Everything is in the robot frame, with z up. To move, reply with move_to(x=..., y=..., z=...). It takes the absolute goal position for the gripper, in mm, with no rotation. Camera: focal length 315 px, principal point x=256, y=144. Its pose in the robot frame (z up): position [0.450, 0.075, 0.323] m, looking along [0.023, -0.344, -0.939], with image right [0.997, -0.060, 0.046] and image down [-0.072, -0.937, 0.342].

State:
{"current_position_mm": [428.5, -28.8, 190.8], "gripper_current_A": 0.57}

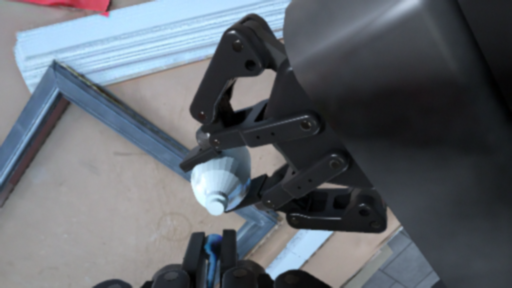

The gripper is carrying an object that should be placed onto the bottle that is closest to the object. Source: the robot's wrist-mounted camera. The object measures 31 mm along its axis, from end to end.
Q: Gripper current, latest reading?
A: 0.57 A
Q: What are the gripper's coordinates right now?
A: [428.5, -28.8, 190.8]
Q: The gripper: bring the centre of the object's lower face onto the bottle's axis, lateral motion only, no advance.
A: move_to(x=428.8, y=-19.7, z=190.8)
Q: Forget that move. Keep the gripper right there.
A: move_to(x=428.5, y=-28.8, z=190.8)
